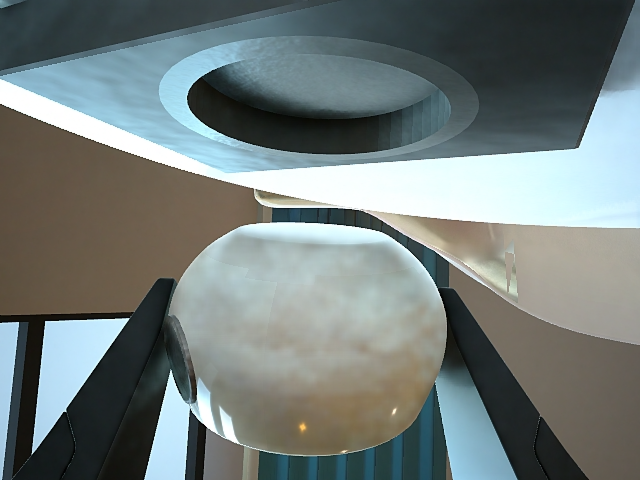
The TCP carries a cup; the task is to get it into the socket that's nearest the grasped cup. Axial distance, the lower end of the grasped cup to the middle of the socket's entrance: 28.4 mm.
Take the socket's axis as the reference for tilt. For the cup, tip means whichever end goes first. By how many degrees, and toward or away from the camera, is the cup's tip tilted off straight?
14 degrees, toward the camera.
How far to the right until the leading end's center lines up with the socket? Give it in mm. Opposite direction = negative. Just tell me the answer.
0.3
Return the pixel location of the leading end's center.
(312, 231)
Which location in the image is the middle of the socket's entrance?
(318, 117)
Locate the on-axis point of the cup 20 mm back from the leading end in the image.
(308, 311)
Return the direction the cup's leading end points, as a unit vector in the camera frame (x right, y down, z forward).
[0.05, -0.99, -0.15]
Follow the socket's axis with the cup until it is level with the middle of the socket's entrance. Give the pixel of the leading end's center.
(317, 117)
